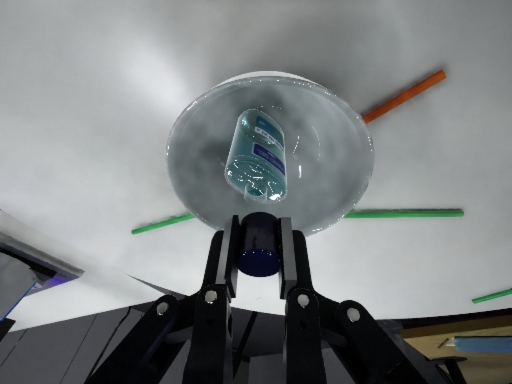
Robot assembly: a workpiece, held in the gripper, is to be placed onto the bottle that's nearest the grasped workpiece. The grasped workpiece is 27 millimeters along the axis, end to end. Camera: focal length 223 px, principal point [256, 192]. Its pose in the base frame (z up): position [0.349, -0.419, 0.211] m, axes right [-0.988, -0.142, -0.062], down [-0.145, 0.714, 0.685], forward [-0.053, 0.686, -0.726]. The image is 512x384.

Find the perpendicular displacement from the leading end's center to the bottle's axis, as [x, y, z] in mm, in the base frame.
[4.6, 0.2, 0.0]
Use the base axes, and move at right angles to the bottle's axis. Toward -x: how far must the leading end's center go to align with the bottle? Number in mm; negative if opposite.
-5
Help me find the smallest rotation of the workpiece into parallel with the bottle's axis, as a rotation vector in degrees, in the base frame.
[-4, 1, 0]
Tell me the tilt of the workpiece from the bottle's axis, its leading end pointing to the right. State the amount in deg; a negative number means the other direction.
-1
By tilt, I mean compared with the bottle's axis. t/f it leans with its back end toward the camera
true
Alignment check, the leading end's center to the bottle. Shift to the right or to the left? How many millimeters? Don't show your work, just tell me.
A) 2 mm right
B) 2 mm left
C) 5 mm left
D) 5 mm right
C
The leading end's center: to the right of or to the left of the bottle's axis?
Right
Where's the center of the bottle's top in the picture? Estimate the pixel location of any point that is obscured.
[256, 188]
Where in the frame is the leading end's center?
[260, 225]
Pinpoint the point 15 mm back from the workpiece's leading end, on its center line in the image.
[259, 246]
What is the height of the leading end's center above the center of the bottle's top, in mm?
32 mm
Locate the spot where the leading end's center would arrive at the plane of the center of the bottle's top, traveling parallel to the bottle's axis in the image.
[262, 189]
